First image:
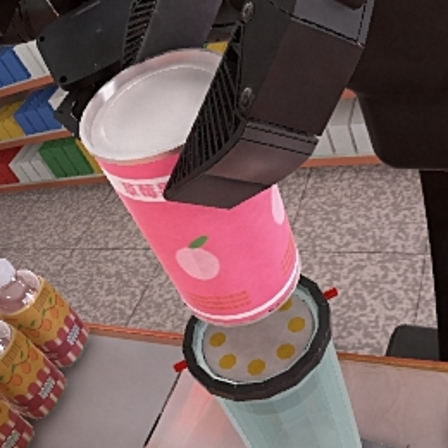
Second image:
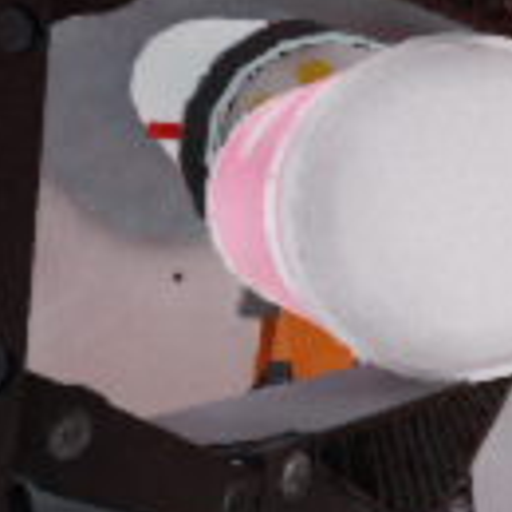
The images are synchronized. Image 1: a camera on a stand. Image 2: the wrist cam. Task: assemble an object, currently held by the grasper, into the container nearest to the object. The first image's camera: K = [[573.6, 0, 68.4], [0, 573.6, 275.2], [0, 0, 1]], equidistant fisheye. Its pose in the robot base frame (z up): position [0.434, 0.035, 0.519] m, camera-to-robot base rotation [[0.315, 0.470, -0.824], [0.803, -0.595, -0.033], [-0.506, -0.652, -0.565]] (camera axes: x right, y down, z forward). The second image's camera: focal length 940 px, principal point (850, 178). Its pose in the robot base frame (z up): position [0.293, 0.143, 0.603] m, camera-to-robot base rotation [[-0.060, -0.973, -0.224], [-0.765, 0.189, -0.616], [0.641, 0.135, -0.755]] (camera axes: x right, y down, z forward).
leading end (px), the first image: (238, 271)
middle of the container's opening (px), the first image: (253, 326)
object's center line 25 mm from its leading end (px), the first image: (224, 239)
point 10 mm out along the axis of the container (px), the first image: (247, 314)
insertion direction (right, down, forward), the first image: [0.51, 0.65, 0.57]
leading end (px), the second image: (344, 199)
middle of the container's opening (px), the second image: (344, 150)
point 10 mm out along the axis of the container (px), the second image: (352, 154)
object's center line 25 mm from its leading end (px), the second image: (367, 200)
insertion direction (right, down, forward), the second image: [-0.64, -0.13, 0.76]
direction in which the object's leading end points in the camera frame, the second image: [-0.64, 0.00, 0.77]
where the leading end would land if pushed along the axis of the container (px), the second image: (320, 183)
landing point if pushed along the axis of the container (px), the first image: (256, 308)
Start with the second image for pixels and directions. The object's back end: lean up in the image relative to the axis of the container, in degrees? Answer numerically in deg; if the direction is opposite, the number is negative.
8
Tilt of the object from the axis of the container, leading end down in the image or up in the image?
down
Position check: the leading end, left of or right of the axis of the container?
left
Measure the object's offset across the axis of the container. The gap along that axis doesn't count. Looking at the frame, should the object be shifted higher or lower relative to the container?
Higher
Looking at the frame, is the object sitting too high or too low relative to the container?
Too low
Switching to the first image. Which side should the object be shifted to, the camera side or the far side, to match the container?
The camera side, 10 mm.
